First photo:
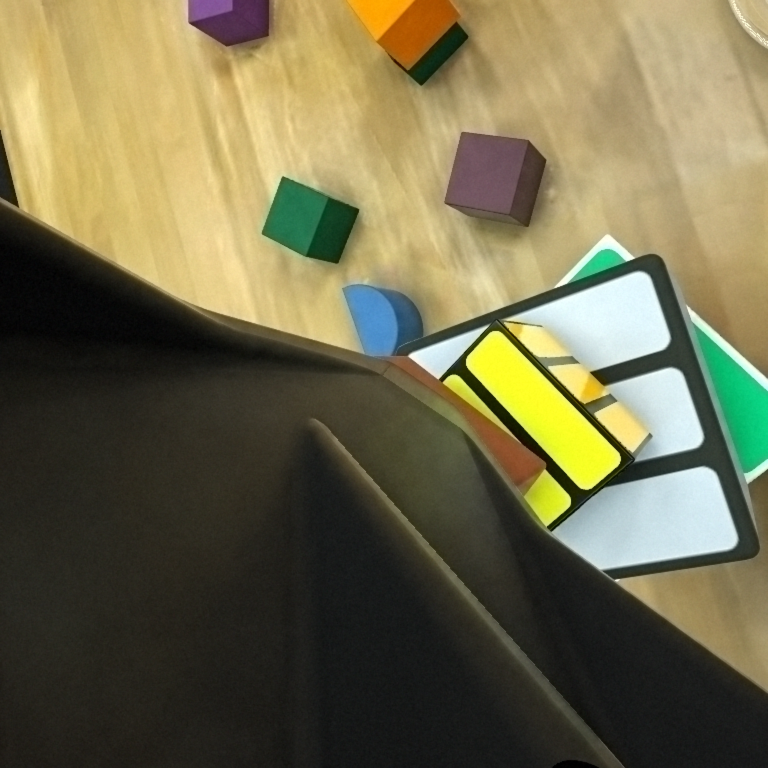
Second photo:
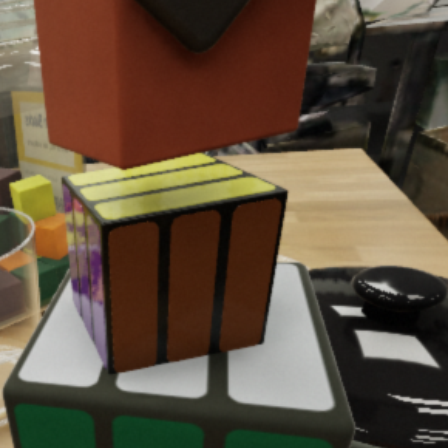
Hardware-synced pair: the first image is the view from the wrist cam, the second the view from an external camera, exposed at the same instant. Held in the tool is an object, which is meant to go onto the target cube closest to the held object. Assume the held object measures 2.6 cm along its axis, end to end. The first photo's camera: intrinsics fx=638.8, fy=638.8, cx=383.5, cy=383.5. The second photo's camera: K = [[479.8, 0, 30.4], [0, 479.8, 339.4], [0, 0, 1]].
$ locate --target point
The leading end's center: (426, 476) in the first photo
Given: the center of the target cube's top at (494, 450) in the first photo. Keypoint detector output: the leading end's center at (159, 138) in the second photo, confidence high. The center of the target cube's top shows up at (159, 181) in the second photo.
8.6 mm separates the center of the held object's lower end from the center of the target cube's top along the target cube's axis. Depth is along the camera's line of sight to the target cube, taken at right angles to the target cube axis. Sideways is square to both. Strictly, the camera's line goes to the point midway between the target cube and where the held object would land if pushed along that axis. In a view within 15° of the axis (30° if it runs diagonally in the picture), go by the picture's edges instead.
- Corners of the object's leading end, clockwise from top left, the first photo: (407, 354), (549, 463), (445, 599), (322, 486)
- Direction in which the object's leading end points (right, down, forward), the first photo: [0.45, -0.03, 0.89]
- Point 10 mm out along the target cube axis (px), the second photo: (160, 117)
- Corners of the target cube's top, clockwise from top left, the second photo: (60, 175), (202, 150), (290, 189), (100, 223)
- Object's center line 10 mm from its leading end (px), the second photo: (160, 60)
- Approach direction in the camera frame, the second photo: [0.13, 0.83, 0.54]
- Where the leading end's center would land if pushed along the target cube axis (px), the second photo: (158, 197)
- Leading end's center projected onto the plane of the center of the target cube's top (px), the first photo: (448, 466)

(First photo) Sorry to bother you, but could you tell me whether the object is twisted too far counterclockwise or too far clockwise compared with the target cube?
Counterclockwise

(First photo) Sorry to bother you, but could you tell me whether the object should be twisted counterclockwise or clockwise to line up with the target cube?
Clockwise

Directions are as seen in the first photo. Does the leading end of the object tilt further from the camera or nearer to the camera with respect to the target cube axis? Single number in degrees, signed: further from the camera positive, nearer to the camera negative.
1

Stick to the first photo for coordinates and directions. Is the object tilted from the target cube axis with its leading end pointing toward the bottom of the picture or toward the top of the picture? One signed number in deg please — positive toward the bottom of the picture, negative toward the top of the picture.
0

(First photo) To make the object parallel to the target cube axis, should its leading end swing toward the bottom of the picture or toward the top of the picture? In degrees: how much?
0°

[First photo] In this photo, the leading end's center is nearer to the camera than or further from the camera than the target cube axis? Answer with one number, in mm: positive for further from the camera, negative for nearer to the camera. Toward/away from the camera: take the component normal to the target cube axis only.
8

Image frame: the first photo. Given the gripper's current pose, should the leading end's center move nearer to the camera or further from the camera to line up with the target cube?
Nearer

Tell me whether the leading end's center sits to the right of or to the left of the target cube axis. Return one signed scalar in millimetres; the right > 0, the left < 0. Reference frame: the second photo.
0

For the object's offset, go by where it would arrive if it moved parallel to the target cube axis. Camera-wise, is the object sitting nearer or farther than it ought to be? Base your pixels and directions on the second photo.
nearer

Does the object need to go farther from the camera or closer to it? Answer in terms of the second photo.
Farther from the camera, by 8 mm.
